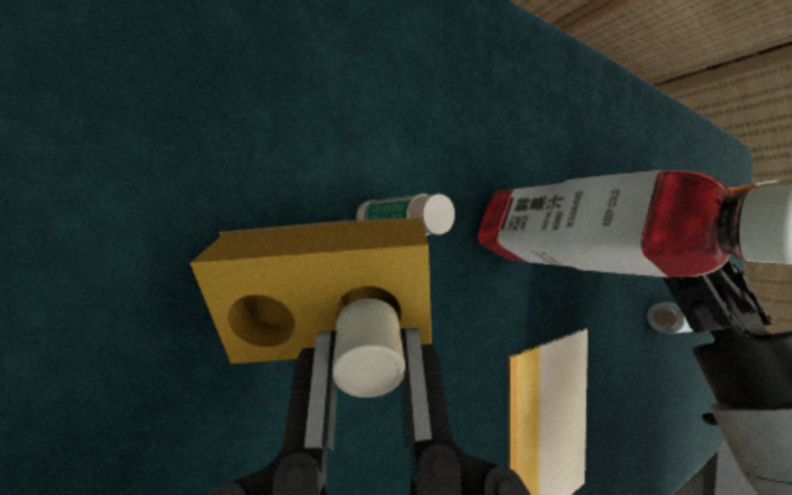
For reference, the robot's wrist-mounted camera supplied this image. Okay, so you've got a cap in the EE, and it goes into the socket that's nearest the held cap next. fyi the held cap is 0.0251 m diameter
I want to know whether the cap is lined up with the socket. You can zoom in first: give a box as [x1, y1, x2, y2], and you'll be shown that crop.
[300, 260, 460, 420]
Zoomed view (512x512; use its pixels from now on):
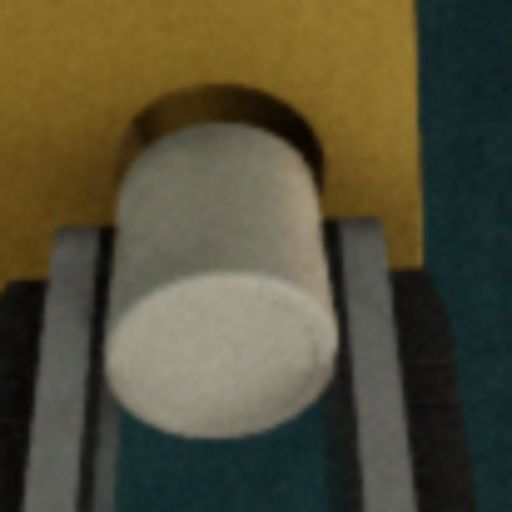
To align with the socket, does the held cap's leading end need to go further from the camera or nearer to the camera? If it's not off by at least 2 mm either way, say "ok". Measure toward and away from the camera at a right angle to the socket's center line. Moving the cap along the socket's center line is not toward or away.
ok
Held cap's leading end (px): (217, 200)
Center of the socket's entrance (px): (220, 171)
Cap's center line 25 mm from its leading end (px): (221, 355)
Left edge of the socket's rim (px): (113, 165)
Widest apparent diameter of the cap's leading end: 197 px
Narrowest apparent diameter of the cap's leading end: 151 px
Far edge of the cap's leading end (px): (211, 273)
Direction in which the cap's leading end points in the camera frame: [-0.10, -0.46, 0.88]
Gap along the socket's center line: 6.2 mm
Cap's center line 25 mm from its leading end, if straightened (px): (205, 352)
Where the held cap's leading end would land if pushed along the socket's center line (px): (220, 171)
